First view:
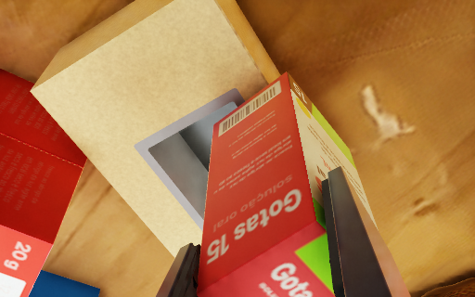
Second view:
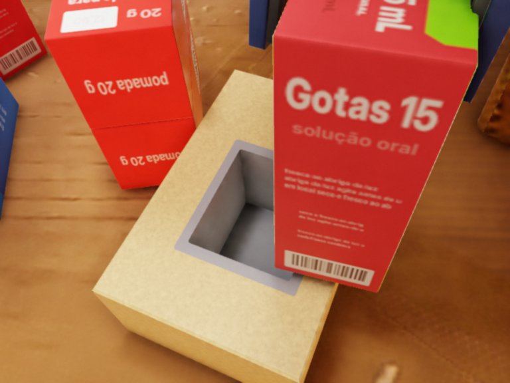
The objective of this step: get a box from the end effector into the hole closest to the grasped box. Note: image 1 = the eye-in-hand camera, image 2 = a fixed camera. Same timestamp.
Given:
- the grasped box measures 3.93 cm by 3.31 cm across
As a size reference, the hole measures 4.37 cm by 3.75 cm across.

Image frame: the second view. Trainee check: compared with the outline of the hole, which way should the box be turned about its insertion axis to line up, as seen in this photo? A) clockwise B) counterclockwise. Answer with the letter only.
A
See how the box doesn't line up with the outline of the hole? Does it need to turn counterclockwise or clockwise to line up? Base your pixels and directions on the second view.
clockwise
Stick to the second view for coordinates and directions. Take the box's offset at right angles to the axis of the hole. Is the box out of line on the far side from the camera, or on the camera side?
On the camera side, 7 mm.
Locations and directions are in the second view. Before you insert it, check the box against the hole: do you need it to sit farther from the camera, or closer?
Farther
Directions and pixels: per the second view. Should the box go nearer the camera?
No
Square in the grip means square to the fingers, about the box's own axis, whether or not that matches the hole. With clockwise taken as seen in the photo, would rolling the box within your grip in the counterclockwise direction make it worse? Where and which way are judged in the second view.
Yes
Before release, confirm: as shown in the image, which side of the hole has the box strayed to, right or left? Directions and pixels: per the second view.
Right
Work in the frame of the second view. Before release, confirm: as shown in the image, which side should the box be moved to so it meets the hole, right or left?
Left
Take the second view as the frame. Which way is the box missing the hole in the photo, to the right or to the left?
It's missing it to the right.
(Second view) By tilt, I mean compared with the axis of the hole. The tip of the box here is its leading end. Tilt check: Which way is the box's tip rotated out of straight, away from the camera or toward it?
The tip is rotated 3° toward the camera.
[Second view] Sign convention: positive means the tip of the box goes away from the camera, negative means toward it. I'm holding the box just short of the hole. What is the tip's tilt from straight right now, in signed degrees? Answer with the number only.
-3
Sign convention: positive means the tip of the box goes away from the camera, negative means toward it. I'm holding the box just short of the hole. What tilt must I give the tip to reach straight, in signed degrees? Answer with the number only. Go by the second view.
3
